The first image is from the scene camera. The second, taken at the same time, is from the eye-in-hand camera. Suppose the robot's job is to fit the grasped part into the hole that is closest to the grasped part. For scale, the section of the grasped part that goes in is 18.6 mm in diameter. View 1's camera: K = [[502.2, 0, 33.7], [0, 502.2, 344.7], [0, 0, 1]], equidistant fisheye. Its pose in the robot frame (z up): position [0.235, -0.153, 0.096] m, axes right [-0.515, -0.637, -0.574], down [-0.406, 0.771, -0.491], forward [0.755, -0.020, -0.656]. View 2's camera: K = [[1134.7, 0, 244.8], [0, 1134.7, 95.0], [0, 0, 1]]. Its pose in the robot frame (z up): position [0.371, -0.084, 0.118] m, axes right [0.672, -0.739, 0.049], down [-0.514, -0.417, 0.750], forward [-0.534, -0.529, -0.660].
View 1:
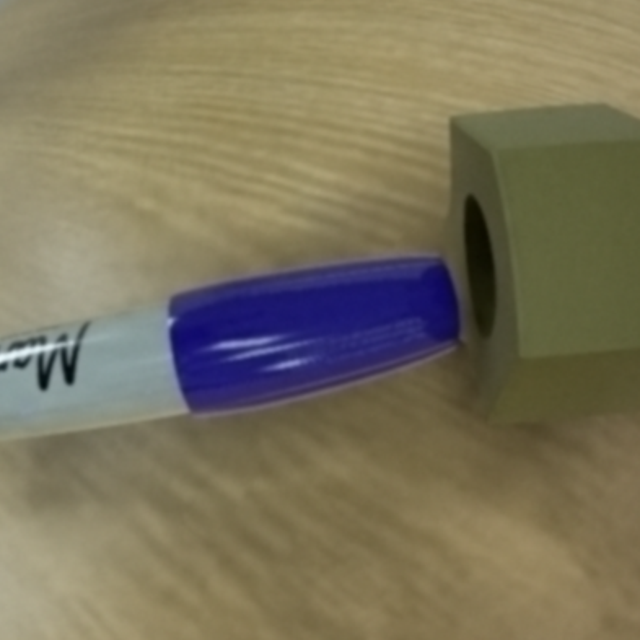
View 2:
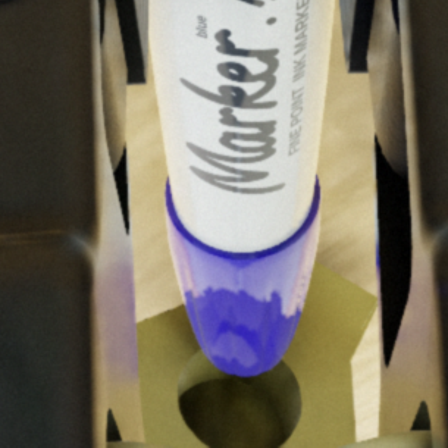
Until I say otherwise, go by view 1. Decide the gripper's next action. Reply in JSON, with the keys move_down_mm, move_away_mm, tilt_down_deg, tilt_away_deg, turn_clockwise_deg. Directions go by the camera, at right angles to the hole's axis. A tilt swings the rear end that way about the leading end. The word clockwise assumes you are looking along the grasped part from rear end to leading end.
{"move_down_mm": -4.6, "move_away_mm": -7.2, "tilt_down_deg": -6, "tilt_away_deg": 10, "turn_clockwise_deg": 0}
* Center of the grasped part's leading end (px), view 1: (443, 301)
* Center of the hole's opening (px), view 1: (478, 266)
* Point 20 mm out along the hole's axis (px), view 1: (354, 279)
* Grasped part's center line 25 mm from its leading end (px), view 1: (300, 332)
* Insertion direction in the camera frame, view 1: [0.78, -0.07, -0.63]
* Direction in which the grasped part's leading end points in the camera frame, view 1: [0.85, -0.19, -0.49]
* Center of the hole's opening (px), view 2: (240, 396)
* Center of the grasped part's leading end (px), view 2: (244, 334)
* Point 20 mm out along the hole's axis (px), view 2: (262, 335)
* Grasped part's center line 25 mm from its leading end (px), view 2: (243, 260)
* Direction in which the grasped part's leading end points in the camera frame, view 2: [0.01, 0.60, 0.80]
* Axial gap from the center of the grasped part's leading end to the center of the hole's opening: 5.2 mm
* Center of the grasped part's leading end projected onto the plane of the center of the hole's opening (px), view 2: (239, 349)
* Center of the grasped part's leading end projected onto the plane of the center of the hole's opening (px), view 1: (473, 298)
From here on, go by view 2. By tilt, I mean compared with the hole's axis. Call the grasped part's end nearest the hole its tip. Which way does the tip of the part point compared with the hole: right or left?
Right
